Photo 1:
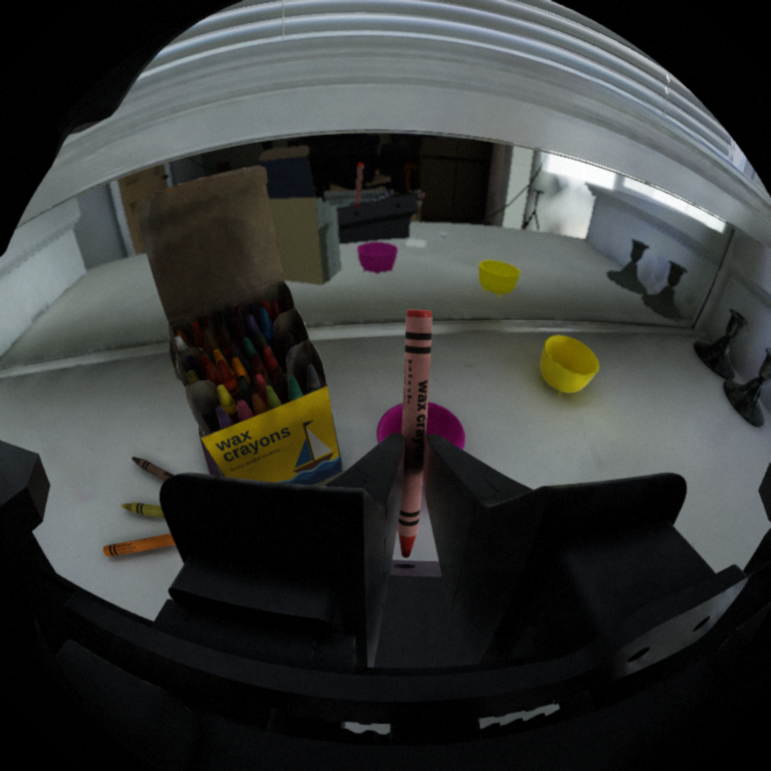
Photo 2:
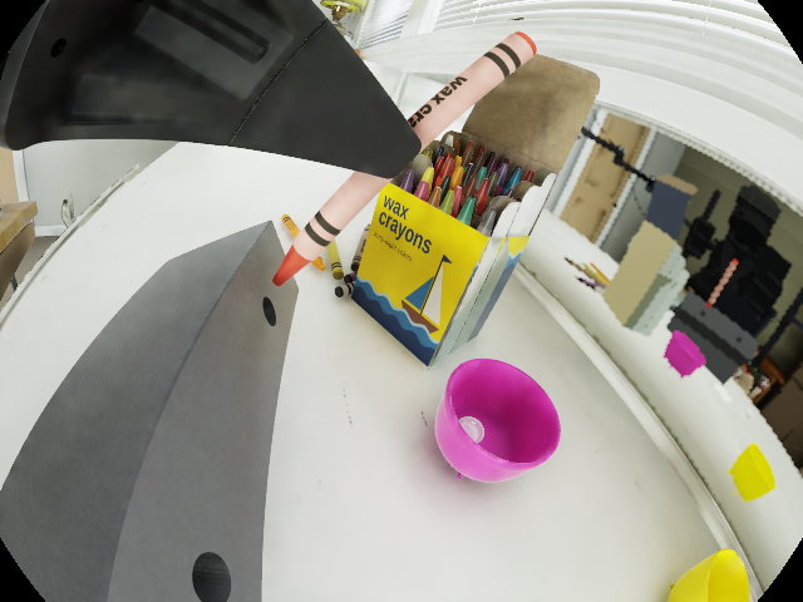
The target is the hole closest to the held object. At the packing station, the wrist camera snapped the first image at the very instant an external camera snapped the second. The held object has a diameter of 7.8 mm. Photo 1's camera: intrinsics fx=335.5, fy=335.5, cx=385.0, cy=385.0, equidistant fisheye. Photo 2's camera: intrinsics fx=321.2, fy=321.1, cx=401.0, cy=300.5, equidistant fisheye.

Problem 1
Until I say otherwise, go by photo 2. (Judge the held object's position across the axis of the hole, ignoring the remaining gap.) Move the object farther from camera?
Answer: Yes

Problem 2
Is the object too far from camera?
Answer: No

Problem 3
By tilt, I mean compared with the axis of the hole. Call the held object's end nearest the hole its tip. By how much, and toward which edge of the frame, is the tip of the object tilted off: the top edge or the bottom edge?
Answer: 27° toward the bottom edge

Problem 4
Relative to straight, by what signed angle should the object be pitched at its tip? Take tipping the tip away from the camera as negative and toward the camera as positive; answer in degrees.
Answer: +19°

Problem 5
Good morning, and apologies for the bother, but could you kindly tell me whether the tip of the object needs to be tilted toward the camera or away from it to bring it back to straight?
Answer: Toward

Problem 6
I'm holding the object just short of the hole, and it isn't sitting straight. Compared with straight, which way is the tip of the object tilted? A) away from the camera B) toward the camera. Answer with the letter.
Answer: A

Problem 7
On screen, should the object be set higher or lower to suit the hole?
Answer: lower

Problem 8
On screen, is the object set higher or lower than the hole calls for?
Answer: higher
